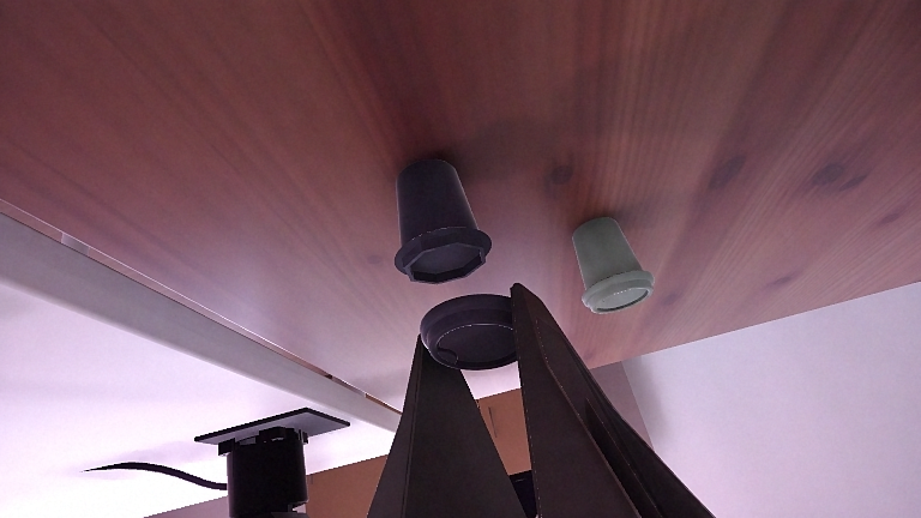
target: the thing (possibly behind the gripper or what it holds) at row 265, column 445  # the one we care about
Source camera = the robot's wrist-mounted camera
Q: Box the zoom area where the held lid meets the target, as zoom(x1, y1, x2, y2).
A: zoom(350, 90, 650, 390)
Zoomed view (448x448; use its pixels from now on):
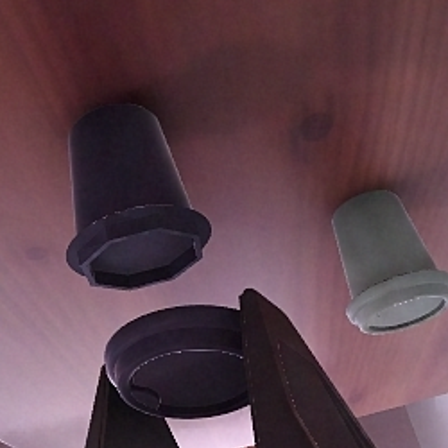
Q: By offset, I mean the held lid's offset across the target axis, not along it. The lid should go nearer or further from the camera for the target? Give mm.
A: Further, 12.6 mm.
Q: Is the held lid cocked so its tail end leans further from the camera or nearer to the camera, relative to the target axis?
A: Nearer
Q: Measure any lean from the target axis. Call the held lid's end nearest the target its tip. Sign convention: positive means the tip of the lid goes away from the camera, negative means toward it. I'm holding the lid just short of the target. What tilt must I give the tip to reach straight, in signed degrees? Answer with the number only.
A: -12
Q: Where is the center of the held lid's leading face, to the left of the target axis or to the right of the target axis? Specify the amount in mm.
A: Right, 5.9 mm
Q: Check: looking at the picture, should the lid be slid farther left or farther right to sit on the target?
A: Farther left
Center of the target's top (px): x=142, y=262
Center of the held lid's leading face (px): x=192, y=354
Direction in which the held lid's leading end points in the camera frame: [-0.04, -0.78, 0.62]
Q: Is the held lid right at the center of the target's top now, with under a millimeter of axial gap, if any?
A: No
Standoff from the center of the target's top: 29.5 mm
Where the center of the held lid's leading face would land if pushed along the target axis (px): x=161, y=231
